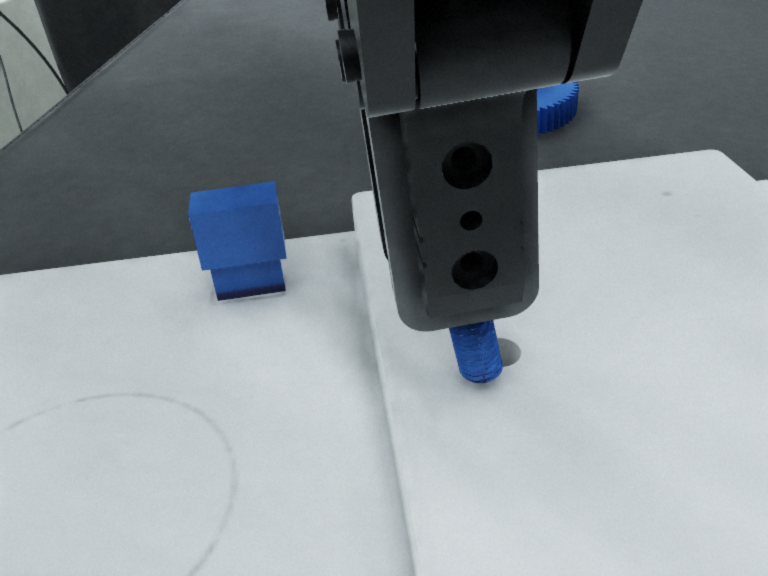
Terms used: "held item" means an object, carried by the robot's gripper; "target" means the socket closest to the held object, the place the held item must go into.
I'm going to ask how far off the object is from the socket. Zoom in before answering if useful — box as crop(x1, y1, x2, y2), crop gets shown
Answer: crop(390, 290, 560, 460)
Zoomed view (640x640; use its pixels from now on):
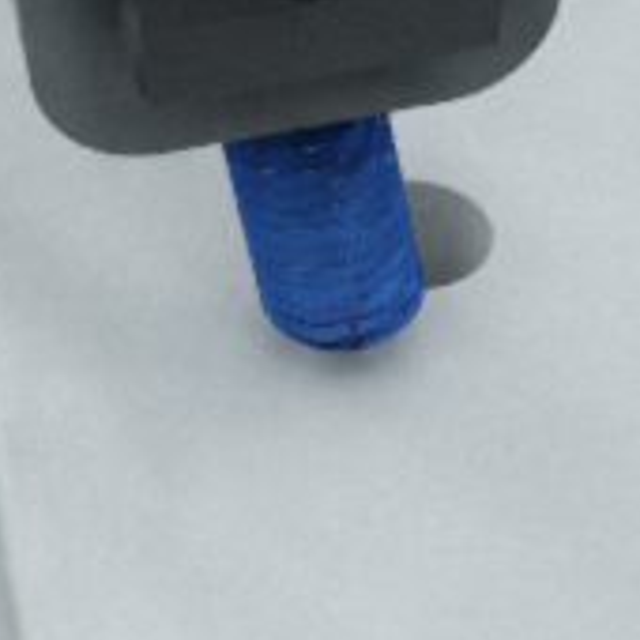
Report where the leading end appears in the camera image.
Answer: x=343, y=296
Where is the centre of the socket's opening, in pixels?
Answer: x=405, y=231
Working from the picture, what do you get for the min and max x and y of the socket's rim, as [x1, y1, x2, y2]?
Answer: [320, 179, 491, 288]
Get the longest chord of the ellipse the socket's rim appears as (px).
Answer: 172
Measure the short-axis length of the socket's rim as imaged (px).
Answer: 108
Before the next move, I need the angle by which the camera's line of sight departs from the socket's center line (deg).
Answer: 50.3
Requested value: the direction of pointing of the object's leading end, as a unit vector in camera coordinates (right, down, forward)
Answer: [0.25, 0.75, 0.61]
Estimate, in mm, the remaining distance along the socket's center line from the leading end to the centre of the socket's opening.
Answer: 1.7 mm
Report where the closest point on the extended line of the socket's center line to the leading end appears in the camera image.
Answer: x=405, y=206
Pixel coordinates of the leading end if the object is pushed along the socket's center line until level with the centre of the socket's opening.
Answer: x=343, y=321
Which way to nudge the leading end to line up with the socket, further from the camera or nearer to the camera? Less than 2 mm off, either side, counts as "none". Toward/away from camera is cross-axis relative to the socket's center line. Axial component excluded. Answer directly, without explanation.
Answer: Further
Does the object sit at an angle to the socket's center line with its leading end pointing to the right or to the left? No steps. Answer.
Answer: Right
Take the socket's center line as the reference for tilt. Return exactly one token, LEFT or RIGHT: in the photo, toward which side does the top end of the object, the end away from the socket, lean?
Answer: LEFT
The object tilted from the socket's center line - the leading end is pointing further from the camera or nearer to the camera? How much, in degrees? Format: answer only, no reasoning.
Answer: 5.6 degrees further
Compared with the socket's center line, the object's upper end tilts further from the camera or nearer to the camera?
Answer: Nearer
